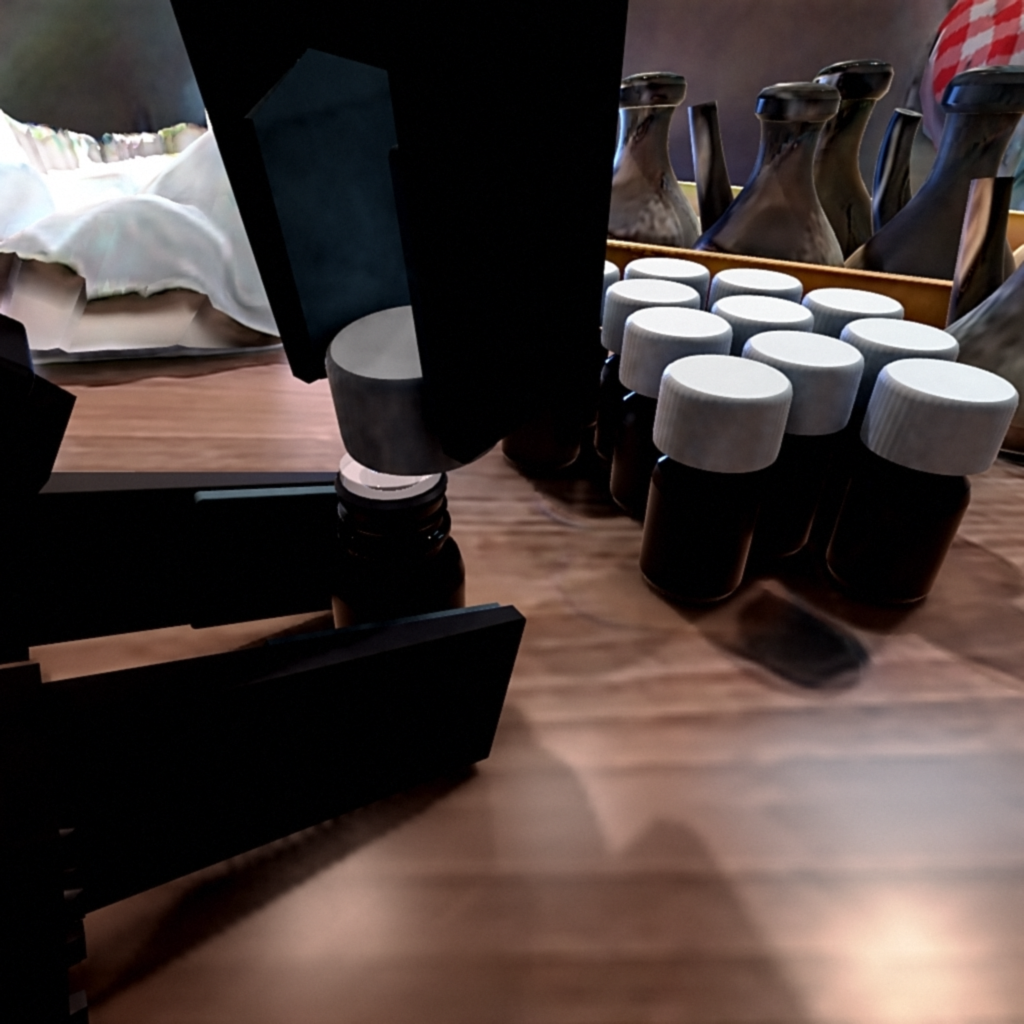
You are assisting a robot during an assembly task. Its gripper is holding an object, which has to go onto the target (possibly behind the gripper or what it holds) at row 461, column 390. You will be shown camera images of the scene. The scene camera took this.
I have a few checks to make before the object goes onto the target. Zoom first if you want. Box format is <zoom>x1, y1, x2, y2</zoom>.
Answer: <zoom>300, 290, 580, 570</zoom>
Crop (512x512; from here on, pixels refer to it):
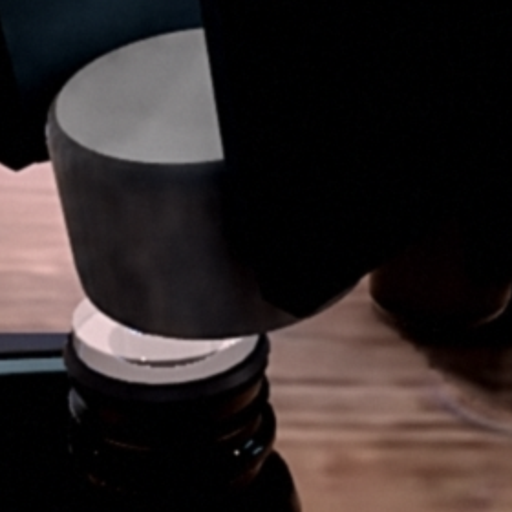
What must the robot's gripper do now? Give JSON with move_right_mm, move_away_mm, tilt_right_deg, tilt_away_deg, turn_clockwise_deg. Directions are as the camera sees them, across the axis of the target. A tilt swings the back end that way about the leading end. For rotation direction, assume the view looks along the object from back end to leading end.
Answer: {"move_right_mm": -6.0, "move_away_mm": -1.1, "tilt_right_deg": 6, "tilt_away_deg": 7, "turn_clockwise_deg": 0}
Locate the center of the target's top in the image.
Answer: [165, 314]
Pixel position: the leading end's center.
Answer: [228, 250]
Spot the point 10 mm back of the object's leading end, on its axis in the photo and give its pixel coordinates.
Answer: [213, 153]
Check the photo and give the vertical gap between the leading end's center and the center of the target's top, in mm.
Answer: 5.7
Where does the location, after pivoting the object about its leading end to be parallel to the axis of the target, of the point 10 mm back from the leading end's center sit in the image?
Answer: [224, 146]
